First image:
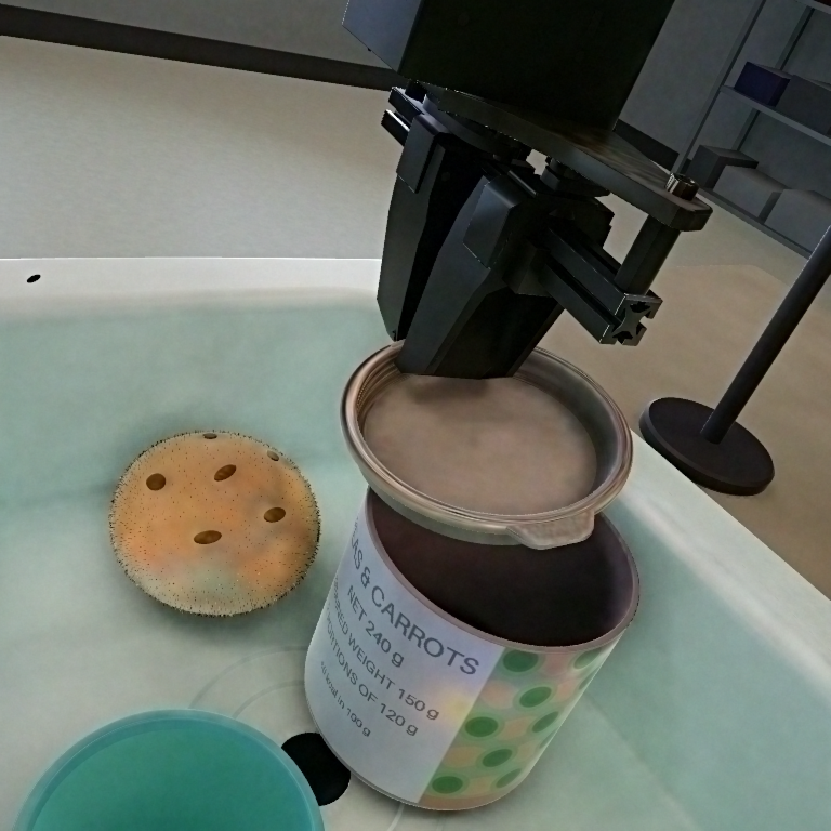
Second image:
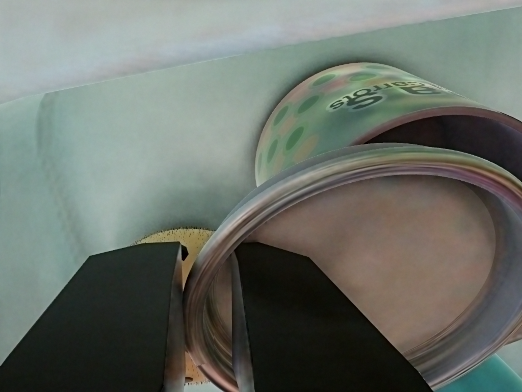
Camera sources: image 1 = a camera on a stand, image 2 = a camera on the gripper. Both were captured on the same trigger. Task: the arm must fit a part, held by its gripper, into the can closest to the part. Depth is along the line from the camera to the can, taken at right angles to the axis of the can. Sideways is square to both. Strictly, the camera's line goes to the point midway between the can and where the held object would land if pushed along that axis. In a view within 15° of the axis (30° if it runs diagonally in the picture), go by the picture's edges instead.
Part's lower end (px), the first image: [480, 446]
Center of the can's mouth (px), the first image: [504, 534]
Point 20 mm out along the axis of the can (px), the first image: [540, 464]
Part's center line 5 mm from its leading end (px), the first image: [484, 430]
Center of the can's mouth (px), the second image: [429, 253]
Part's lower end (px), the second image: [354, 276]
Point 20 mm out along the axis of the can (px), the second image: [479, 311]
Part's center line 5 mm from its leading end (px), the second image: [362, 296]
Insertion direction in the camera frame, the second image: [-0.11, -0.40, 0.91]
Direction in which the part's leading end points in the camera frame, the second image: [-0.12, -0.58, 0.80]
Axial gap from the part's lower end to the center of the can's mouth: 8.8 mm
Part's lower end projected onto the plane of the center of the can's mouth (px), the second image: [342, 253]
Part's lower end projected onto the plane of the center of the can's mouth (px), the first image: [467, 475]
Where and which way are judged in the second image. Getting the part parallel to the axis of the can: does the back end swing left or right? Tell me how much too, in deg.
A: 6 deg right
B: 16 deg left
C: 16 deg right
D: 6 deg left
A
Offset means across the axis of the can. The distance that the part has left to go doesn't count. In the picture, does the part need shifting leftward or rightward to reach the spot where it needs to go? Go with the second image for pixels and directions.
It needs shifting rightward.
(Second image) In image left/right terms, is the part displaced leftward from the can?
Yes
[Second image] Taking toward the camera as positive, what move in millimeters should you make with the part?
-11.9 mm
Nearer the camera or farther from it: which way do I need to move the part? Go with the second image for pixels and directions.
Farther from it.
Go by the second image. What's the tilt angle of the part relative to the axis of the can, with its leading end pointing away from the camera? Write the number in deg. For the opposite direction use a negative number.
-10
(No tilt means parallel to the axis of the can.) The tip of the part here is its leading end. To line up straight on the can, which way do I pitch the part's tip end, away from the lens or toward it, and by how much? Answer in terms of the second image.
Away from the lens, 10°
